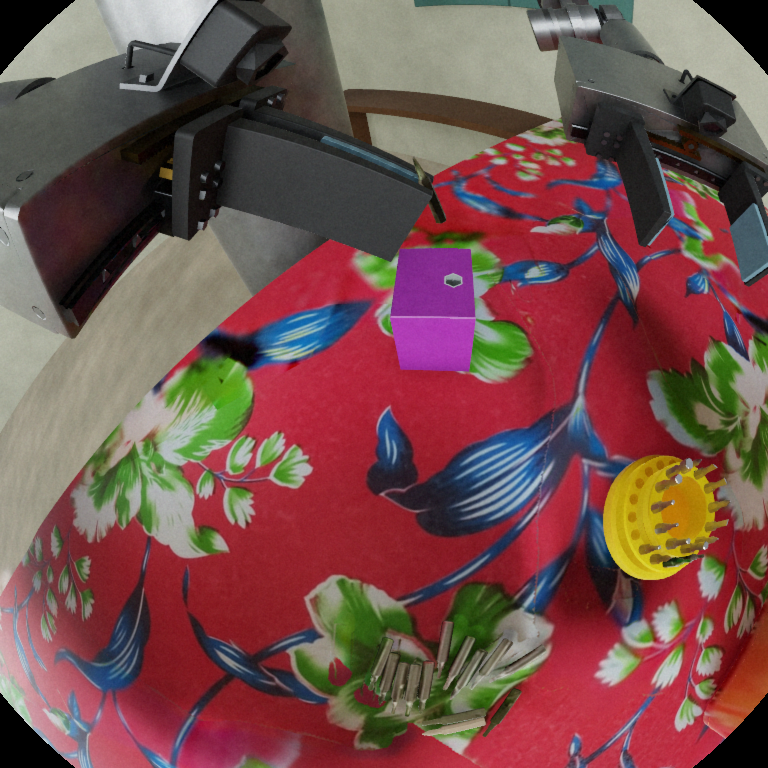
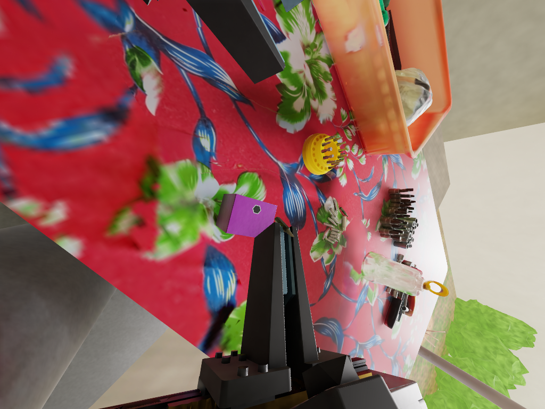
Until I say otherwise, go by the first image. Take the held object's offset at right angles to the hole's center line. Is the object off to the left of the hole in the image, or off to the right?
It's off to the left.
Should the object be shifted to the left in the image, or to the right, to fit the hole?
It should be shifted to the right.
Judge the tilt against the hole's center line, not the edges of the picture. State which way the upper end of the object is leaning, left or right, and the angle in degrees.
Left, 18 degrees
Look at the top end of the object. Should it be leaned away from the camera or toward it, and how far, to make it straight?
Toward the camera, 6 degrees
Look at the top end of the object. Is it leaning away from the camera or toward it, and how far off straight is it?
Away from the camera, 6 degrees
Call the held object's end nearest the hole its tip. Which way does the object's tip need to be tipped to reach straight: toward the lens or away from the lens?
Away from the lens, by 6°.
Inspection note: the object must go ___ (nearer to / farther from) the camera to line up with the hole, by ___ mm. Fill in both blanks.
Farther from, 2 mm
